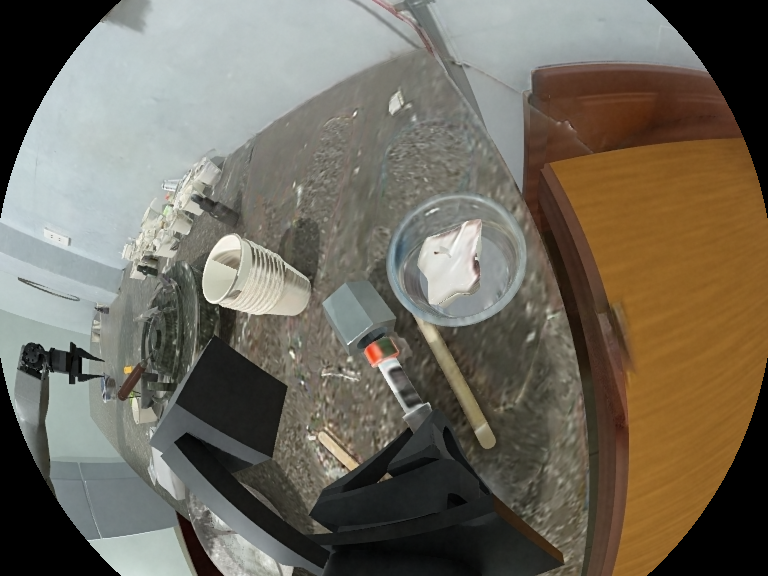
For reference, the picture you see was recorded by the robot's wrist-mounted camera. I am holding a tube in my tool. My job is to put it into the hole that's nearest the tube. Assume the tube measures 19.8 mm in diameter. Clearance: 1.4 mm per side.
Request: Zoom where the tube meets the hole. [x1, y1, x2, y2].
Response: [320, 290, 480, 450]
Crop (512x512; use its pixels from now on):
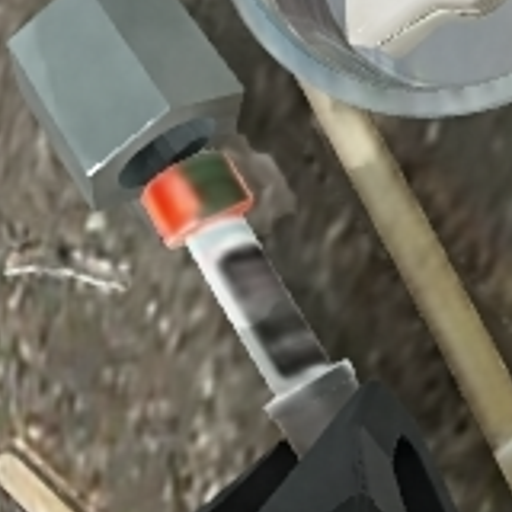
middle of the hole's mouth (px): [167, 153]
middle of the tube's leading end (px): [181, 171]
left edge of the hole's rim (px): [120, 185]
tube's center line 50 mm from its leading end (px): [305, 382]
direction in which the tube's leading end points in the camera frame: [-0.49, -0.78, 0.39]
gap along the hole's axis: 2 mm
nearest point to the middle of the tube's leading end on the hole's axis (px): [173, 162]
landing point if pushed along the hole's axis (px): [175, 163]
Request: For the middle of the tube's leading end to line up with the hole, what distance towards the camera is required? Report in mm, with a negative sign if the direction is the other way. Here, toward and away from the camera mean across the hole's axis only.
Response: 8
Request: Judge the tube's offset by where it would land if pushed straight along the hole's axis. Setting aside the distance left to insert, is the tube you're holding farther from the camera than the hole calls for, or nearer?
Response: Farther
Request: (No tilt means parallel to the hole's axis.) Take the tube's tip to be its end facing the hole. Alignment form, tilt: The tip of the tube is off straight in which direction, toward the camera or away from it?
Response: The tip is off straight by 4.6° toward the camera.
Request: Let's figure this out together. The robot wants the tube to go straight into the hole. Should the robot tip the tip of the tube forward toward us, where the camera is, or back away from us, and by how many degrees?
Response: Back away from us, 4.6 degrees.
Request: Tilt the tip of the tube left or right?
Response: Left
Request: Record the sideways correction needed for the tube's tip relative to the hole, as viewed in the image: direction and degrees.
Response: Left, 4.4°
